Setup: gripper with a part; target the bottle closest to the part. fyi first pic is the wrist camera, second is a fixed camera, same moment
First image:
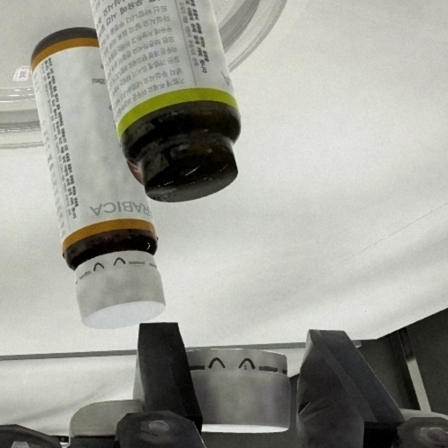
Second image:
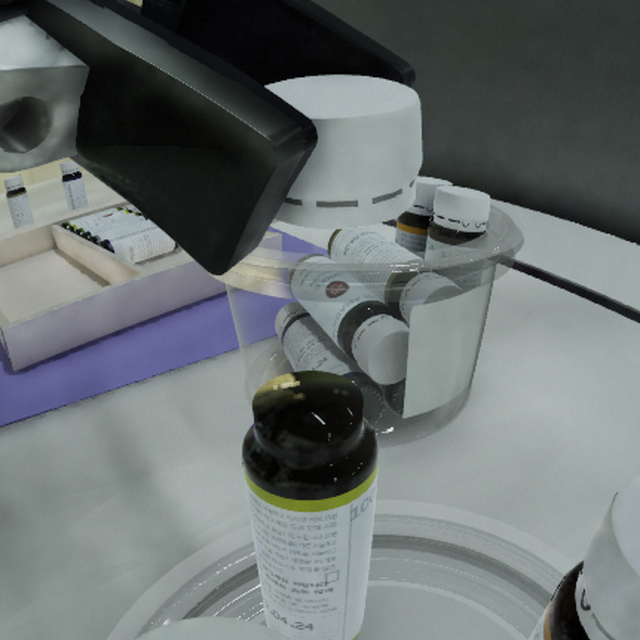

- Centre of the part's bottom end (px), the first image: [230, 356]
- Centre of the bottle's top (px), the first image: [191, 182]
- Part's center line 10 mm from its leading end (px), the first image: [230, 409]
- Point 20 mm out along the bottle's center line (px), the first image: [214, 278]
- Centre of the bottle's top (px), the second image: [307, 399]
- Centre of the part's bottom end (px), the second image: [335, 192]
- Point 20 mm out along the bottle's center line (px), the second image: [300, 284]
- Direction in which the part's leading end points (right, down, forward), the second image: [0.15, 0.68, 0.72]
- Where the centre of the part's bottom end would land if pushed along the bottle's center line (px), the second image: [342, 406]
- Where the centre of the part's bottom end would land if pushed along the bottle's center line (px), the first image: [192, 194]
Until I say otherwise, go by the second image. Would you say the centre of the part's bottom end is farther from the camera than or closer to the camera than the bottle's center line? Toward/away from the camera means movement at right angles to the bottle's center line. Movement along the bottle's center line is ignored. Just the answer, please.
Closer
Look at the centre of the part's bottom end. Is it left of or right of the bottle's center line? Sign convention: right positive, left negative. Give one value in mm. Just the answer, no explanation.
6
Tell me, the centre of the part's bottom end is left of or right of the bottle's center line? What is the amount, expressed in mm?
Right, 6 mm
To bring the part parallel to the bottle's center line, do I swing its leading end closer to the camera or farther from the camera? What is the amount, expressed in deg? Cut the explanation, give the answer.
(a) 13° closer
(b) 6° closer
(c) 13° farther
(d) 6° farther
a
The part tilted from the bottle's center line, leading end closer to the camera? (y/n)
No
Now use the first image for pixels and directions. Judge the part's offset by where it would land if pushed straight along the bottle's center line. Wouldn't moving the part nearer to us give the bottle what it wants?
Yes
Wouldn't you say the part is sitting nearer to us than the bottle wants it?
No
